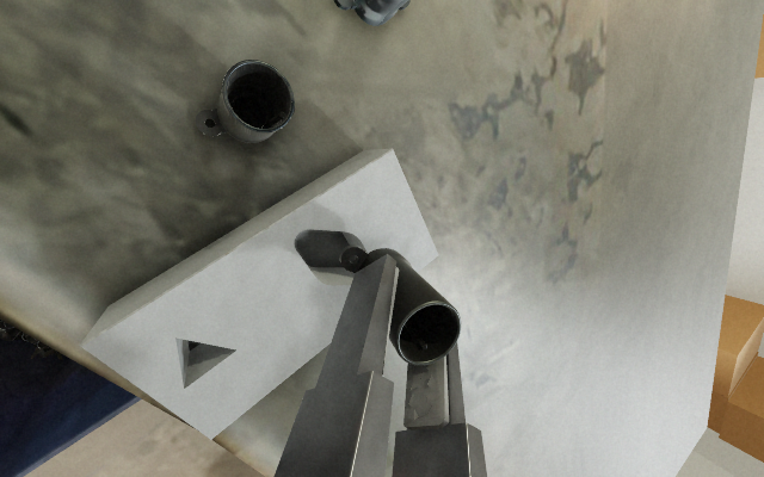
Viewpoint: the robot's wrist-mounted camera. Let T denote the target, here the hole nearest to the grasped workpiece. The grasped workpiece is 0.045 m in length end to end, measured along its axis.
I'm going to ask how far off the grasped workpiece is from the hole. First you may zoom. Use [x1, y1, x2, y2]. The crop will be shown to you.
[200, 147, 530, 477]
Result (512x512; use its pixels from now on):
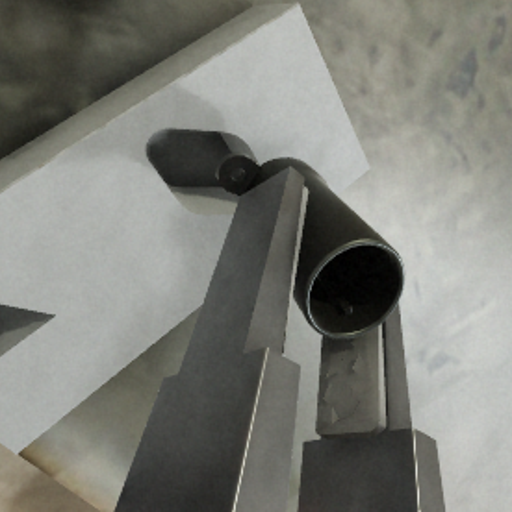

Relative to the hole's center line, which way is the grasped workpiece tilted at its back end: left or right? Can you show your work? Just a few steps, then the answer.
Leading end at (281, 198)
30 mm back along its center line: (324, 252)
If it were straight, that would be at (346, 243)
The difference has a component of 20.8 px left
At about 3.94 px/mm, that's 20.8 / 3.94 = 5.3 mm
Its back end leans asin(5.3 / 30) = 10° that way, so its leading end points right
Answer: left

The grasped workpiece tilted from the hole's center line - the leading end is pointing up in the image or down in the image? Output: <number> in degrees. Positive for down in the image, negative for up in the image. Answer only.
-2

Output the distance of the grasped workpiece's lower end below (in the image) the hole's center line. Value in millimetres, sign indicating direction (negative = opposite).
+3.5

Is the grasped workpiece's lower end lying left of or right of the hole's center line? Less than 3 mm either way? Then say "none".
right
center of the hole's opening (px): (215, 174)
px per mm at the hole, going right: 3.3
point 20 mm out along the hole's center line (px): (242, 196)
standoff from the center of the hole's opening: 18.2 mm
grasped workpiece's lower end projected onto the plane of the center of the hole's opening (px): (253, 178)
